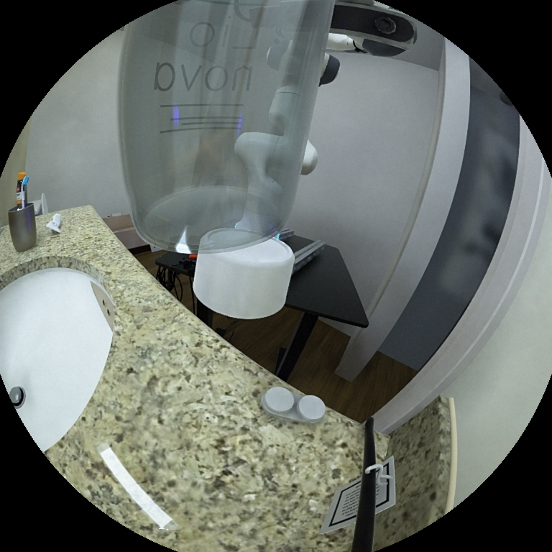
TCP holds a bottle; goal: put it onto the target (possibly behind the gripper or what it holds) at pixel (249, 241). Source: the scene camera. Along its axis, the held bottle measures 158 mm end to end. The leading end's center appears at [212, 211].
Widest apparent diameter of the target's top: 94 px
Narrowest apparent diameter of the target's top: 31 px
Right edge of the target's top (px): [293, 249]
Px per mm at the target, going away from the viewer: 1.0
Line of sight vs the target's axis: 71 deg
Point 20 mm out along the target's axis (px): [261, 185]
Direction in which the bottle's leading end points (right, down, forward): [-0.14, 0.74, 0.66]
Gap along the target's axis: 7.4 mm
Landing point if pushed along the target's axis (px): [209, 231]
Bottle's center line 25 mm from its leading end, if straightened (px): [225, 142]
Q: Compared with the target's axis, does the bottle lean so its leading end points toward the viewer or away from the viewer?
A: Away
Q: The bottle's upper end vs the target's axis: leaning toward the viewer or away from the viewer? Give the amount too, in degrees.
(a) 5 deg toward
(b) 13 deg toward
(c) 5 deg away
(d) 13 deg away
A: b
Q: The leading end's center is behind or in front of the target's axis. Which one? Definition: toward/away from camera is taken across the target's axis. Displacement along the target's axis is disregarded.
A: Behind
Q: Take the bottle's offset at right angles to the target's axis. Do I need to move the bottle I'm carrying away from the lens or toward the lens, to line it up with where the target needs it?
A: I need to move it toward the lens.
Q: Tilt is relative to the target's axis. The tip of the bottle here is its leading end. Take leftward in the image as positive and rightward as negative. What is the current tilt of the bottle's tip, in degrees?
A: -8°
